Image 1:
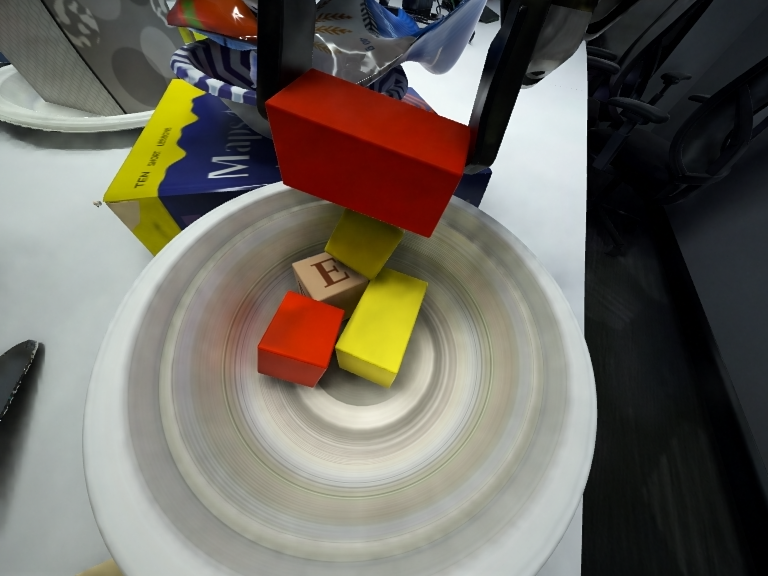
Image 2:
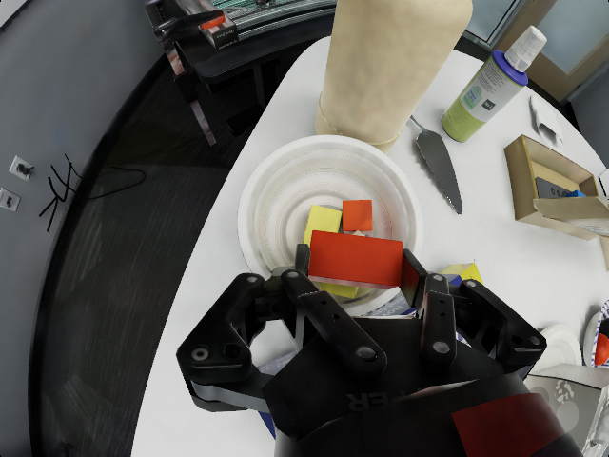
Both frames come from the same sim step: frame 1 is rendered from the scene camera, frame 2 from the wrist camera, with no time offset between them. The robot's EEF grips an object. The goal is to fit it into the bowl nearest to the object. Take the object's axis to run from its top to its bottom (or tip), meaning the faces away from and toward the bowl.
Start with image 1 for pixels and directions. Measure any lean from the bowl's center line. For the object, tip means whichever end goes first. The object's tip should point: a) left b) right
b
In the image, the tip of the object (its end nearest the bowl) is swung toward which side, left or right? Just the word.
left
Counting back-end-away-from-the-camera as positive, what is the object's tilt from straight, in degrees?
-6 degrees
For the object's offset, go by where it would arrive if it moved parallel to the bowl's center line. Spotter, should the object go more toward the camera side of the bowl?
Yes
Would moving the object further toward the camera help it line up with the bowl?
Yes
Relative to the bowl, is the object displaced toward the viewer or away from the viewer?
Away from the viewer
